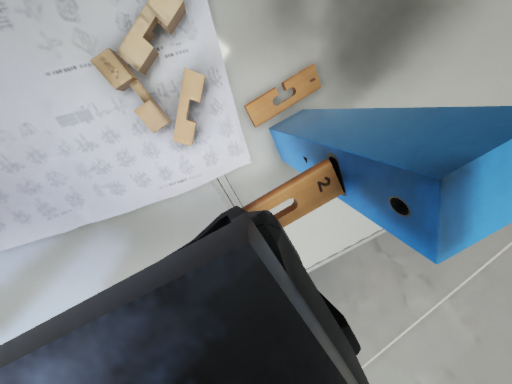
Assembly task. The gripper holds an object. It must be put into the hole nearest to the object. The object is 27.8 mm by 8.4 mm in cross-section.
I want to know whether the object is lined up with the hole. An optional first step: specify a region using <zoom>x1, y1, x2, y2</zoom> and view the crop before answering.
<zoom>250, 130, 370, 250</zoom>
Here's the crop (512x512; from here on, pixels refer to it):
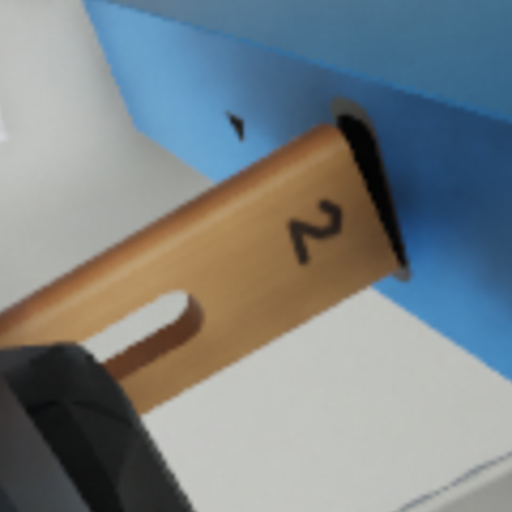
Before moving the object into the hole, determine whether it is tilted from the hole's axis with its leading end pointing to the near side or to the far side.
Near side
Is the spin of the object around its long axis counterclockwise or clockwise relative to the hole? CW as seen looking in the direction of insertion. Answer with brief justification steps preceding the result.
Across its leading end, its midline runs from (327, 123) to (389, 267)
Matched to the hole, that would run from (333, 125) to (383, 263)
So it's rolled about 8° counterclockwise
Answer: Counterclockwise
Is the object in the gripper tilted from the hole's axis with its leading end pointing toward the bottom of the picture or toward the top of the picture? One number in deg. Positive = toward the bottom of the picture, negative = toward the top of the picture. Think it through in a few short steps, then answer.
Leading end at (359, 198)
30 mm back along its center line: (195, 293)
If it were straight, that would be at (195, 288)
The difference has a component of 3.8 px toward the bottom of the picture
At about 6.28 px/mm, that's 3.8 / 6.28 = 0.6 mm
Its back end leans asin(0.6 / 30) = 1° that way, so its leading end points toward the top of the picture
Answer: -1
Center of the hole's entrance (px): (371, 193)
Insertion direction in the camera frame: [0.88, -0.48, 0.01]
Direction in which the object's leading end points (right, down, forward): [0.86, -0.51, -0.07]
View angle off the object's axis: 72°
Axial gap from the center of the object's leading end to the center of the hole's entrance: 2.2 mm
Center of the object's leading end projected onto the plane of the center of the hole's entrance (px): (371, 191)
